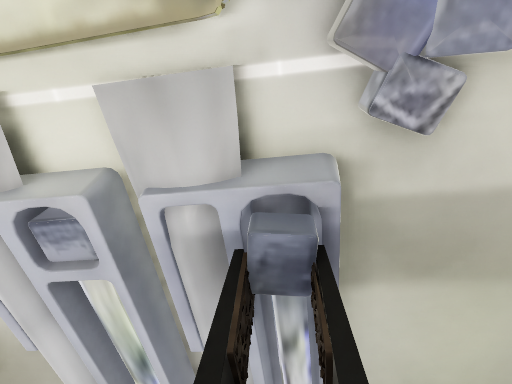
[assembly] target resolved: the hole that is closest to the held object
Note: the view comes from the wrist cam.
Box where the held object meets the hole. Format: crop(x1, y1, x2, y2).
crop(180, 140, 360, 320)
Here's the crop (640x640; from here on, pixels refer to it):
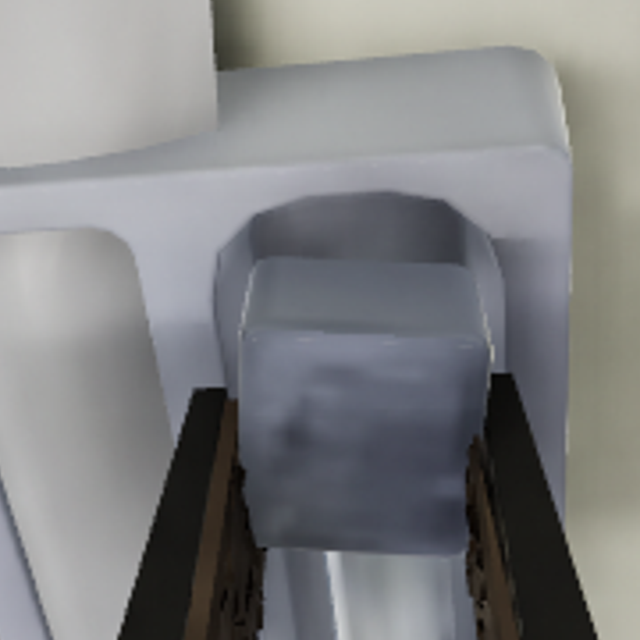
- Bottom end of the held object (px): [358, 363]
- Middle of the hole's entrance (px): [361, 341]
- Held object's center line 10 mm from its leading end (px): [358, 411]
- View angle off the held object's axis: 35°
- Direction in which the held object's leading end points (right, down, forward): [0.07, -0.41, 0.91]

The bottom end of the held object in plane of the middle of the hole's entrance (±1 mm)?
No
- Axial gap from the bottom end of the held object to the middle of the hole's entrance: 4.5 mm
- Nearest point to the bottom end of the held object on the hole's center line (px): [361, 362]

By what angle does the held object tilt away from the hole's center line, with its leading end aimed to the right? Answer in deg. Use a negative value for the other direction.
0

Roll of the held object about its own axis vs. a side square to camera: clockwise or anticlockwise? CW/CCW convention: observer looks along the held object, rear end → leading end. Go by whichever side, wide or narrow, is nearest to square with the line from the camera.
Clockwise

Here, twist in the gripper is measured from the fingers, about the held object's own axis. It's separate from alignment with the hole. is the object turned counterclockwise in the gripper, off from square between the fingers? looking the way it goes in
no

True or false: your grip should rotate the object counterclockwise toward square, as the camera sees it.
True

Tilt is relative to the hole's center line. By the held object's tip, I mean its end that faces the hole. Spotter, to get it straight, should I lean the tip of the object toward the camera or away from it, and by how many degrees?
Toward the camera, 3°

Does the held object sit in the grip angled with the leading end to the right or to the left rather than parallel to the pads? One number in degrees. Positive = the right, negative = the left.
0
